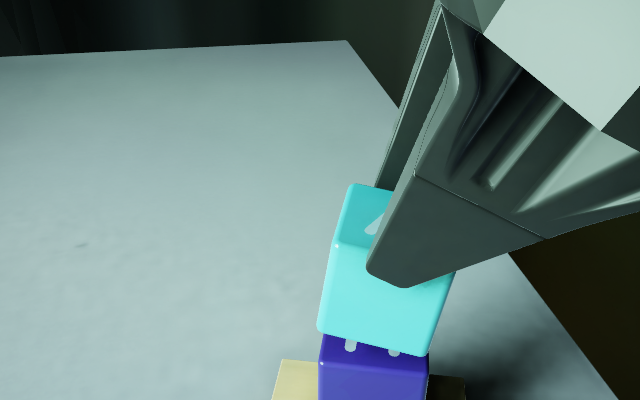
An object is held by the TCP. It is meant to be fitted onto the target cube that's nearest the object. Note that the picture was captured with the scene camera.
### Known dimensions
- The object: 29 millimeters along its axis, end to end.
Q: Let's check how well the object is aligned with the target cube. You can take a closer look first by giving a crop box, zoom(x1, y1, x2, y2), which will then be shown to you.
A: zoom(230, 170, 460, 400)
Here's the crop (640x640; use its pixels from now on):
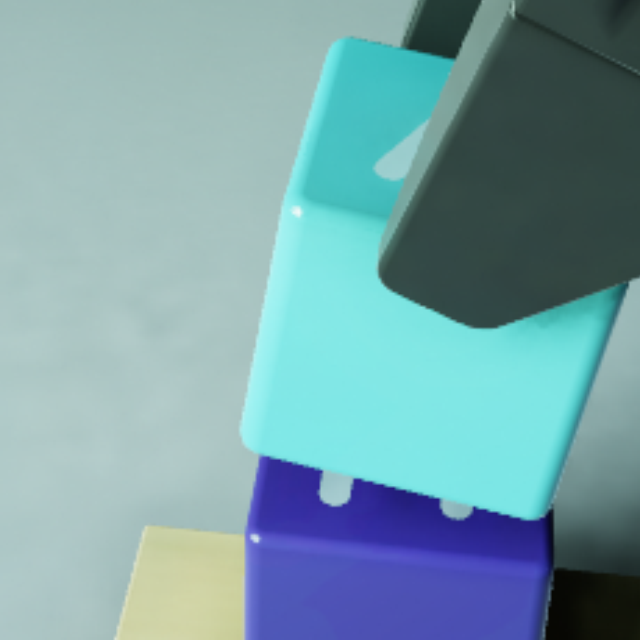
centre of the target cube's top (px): [407, 444]
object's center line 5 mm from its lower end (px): [417, 347]
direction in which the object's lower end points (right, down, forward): [-0.14, 0.82, 0.55]
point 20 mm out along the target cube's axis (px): [418, 287]
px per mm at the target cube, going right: 10.0
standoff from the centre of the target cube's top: 7.5 mm
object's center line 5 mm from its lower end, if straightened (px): [410, 345]
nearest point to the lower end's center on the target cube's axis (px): [411, 388]
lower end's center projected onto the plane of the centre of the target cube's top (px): [403, 441]
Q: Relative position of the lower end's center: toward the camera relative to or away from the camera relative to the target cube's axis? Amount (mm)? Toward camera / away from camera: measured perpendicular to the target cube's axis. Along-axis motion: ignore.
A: away, 0.4 mm
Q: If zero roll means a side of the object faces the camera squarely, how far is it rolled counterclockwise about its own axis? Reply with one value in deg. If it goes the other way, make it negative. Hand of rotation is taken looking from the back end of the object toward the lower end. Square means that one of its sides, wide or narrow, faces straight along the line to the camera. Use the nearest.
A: 4
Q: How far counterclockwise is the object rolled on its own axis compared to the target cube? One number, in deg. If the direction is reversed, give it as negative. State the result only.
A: -3
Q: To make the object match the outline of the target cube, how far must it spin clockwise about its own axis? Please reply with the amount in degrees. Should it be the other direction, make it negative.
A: -3
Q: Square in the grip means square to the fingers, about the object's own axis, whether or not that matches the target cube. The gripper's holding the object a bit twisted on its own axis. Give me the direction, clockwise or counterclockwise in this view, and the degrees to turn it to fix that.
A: Counterclockwise, 3°
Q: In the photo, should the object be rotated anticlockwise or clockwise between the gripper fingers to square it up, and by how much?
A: It should be rotated 3° anticlockwise between the fingers.
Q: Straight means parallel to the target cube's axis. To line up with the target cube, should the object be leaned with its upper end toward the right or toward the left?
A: Its upper end should be leaned toward the left.
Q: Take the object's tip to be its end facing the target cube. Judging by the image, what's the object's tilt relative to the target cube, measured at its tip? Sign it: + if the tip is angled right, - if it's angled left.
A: -8°
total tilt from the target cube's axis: 8°
